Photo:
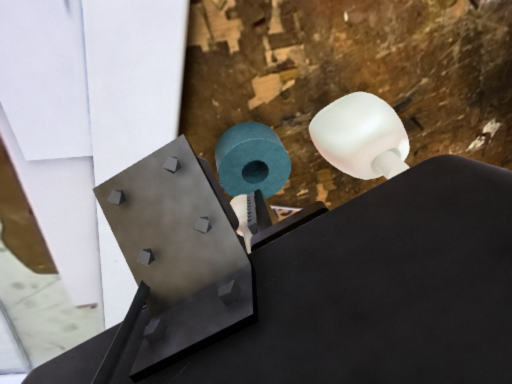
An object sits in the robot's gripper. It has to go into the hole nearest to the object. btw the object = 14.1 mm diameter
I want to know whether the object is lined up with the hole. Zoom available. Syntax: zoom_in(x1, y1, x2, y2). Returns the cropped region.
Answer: zoom_in(180, 140, 310, 270)
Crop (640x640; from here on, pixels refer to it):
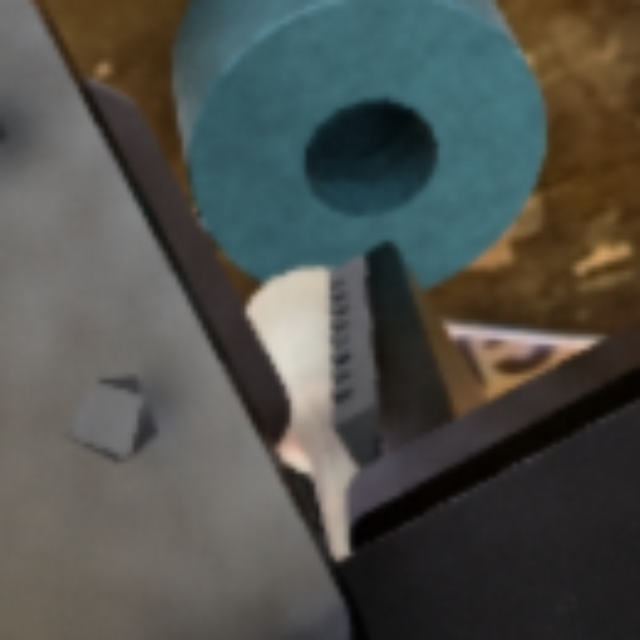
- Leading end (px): [308, 322]
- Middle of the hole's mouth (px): [370, 159]
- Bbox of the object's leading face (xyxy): [242, 267, 375, 375]
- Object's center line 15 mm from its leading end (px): [329, 412]
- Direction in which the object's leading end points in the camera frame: [-0.17, -0.56, 0.81]
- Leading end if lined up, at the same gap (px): [419, 300]
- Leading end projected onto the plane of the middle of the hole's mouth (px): [272, 178]

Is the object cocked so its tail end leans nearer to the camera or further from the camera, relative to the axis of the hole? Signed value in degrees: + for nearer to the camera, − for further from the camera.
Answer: 1
